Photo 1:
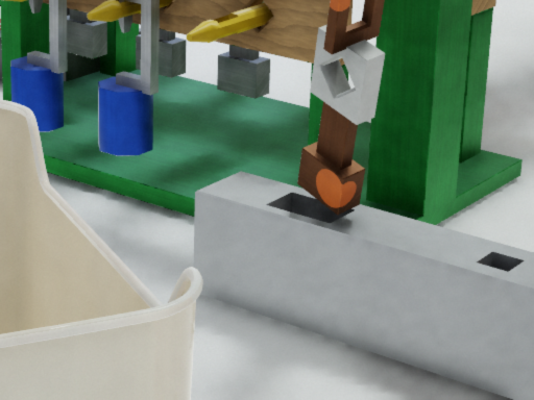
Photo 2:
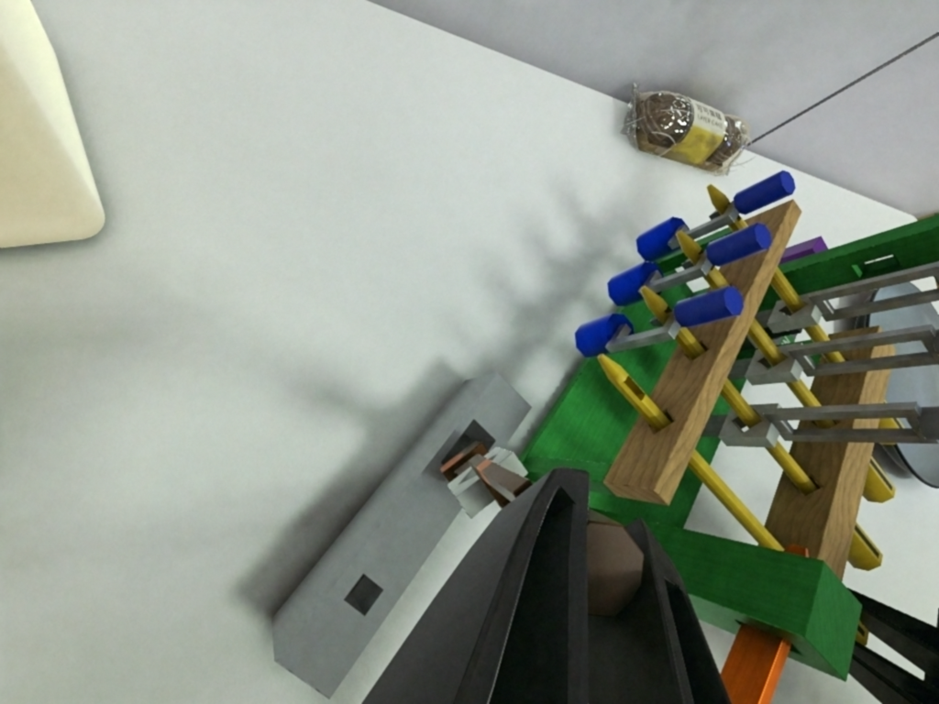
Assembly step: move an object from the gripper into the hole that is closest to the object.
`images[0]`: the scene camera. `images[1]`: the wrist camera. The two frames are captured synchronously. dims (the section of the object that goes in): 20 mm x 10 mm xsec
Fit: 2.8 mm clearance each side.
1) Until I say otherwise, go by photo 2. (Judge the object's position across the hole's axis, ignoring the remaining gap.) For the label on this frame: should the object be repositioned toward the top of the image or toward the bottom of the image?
Top
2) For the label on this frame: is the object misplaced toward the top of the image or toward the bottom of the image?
Bottom
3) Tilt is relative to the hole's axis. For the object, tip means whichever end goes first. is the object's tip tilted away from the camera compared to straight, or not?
yes
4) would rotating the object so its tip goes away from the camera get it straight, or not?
no
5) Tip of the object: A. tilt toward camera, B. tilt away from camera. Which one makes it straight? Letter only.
A
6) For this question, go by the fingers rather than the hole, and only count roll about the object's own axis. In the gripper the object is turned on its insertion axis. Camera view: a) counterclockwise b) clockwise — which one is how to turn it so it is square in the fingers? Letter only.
a
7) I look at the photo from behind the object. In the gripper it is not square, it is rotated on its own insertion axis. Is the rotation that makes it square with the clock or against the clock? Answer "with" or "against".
against
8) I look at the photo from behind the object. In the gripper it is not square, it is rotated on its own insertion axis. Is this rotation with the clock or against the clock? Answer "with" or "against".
with
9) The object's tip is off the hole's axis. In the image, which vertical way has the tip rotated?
Up
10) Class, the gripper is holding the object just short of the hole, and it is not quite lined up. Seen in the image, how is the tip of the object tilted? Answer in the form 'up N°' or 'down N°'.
up 4°
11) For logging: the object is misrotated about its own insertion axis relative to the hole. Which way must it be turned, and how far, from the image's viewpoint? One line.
counterclockwise 13 degrees
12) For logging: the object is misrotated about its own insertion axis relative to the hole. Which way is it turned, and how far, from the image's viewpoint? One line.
clockwise 13 degrees
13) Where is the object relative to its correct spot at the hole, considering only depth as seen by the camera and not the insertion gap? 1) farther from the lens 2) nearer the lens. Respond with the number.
2
